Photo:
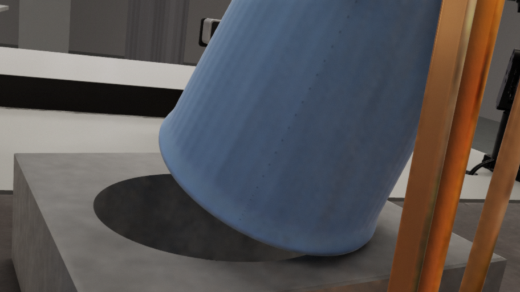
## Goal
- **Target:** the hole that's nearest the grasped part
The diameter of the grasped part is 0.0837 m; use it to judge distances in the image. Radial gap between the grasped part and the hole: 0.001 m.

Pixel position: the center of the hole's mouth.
x=216, y=209
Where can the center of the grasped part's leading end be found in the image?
x=270, y=171
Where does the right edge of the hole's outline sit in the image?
x=333, y=225
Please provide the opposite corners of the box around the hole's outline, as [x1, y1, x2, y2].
[93, 173, 333, 262]
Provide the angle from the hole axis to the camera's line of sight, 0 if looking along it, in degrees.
70
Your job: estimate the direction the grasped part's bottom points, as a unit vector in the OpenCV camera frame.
[-0.39, 0.78, 0.49]
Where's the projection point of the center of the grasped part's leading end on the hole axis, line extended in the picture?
x=221, y=166
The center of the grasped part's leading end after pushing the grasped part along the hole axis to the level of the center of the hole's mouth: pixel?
x=264, y=213
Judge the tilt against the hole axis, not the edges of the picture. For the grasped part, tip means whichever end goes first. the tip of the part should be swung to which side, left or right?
right
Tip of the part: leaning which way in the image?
Left
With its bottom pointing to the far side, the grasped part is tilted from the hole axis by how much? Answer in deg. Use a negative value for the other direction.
+16
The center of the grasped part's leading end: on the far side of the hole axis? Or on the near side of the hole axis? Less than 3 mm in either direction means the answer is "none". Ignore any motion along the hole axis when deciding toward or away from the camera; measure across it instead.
none
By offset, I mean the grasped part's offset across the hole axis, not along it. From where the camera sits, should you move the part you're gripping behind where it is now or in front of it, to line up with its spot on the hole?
In front
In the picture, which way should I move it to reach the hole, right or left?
left
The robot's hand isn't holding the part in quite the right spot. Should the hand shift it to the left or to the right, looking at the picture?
It should shift it to the left.
